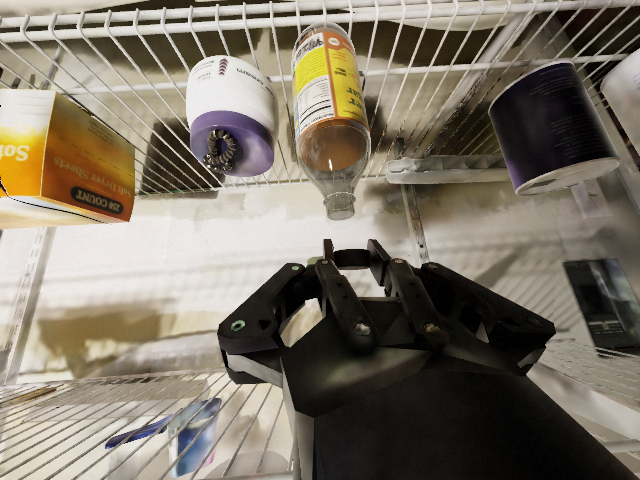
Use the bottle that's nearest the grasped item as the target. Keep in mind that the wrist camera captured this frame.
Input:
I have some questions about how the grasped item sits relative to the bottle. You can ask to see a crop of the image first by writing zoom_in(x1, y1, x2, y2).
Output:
zoom_in(300, 190, 400, 290)
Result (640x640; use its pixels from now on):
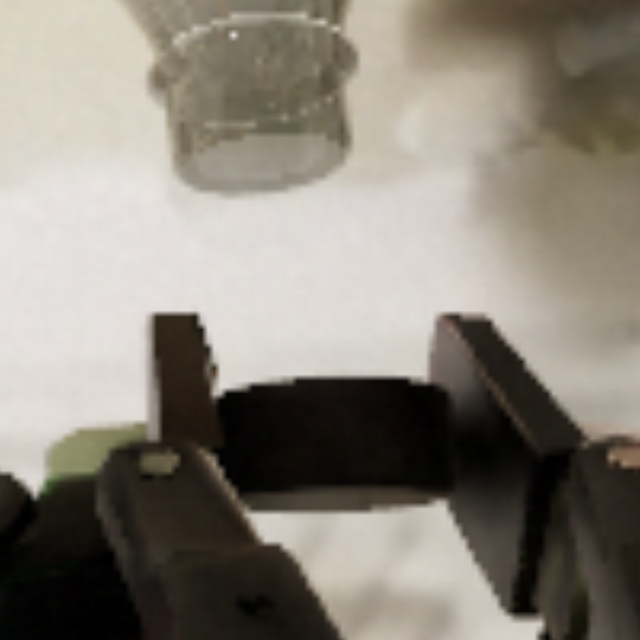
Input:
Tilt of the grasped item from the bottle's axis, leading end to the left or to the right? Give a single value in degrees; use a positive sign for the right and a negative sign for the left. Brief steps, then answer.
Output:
Leading end at (327, 399)
10 mm back along its center line: (331, 479)
If it were straight, that would be at (336, 479)
The difference has a component of 4.8 px to the left
At about 8.19 px/mm, that's 4.8 / 8.19 = 0.6 mm
Its back end leans asin(0.6 / 10) = 3° that way, so its leading end points to the right
Answer: 3
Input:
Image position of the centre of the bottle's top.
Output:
(261, 167)
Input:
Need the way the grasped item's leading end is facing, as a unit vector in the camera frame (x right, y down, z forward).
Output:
[-0.01, -0.97, 0.25]
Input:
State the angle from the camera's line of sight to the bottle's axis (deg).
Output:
69 degrees
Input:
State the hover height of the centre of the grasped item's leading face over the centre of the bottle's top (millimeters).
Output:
33.3 mm
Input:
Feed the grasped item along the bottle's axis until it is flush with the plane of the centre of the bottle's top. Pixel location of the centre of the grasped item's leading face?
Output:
(300, 151)
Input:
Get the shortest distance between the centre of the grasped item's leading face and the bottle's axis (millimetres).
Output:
6.7 mm
